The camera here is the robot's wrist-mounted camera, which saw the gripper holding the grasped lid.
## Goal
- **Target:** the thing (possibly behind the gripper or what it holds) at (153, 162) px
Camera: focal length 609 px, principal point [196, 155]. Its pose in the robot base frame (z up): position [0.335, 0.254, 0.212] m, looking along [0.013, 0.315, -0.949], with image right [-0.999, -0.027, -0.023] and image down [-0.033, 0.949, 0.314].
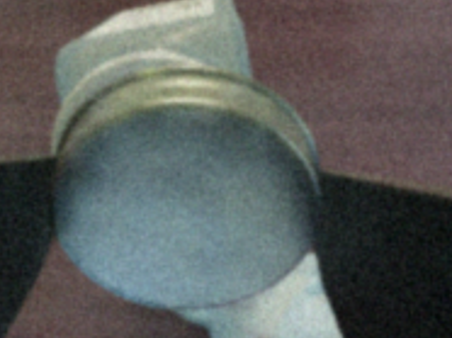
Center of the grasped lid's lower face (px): [187, 180]
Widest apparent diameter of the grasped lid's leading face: 263 px
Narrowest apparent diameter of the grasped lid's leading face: 211 px
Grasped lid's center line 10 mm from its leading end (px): [185, 218]
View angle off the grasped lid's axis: 37°
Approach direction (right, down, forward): [0.02, -0.31, 0.95]
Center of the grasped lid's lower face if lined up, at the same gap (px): [148, 180]
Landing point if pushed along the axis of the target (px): [189, 162]
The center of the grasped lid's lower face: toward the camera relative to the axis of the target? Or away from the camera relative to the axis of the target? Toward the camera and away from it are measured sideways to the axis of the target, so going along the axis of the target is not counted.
Toward
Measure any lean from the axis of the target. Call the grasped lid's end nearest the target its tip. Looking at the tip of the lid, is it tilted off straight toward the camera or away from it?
Toward
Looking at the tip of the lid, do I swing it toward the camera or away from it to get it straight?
Away
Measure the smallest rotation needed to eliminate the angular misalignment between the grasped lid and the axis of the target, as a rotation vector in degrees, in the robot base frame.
[16, 1, 0]
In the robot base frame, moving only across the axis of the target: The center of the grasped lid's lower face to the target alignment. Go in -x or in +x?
+x
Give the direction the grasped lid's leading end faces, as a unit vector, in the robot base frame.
[0.01, -0.28, -0.96]
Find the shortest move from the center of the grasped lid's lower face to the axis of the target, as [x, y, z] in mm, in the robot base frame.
[6.7, 0.2, 0.0]
